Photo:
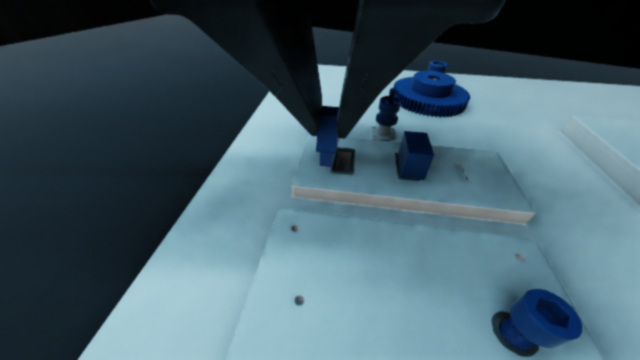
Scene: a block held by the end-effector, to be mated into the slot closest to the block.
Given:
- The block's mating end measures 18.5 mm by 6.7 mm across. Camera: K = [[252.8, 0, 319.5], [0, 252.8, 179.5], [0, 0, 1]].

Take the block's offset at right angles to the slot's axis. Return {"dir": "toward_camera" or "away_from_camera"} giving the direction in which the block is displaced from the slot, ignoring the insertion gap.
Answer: {"dir": "toward_camera"}
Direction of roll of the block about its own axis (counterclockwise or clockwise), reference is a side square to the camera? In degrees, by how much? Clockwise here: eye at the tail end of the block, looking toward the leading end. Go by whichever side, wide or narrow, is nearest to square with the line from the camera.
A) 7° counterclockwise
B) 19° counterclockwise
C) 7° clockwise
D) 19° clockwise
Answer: C
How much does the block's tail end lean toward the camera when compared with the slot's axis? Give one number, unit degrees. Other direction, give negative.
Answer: 0
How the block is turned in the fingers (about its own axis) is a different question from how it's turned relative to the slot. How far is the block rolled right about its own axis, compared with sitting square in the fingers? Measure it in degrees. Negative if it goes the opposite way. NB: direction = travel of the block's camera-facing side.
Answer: -1
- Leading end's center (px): (328, 155)
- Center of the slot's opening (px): (343, 160)
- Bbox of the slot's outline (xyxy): [335, 149, 351, 171]
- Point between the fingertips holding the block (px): (327, 132)
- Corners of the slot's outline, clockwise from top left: (338, 149), (351, 150), (349, 171), (335, 170)
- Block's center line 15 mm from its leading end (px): (329, 131)
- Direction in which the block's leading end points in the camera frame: [0.00, 0.74, 0.67]
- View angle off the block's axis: 53°
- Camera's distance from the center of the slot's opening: 14.5 cm
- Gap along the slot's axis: 6.6 mm
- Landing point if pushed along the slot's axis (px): (328, 165)
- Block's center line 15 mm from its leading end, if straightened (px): (329, 131)
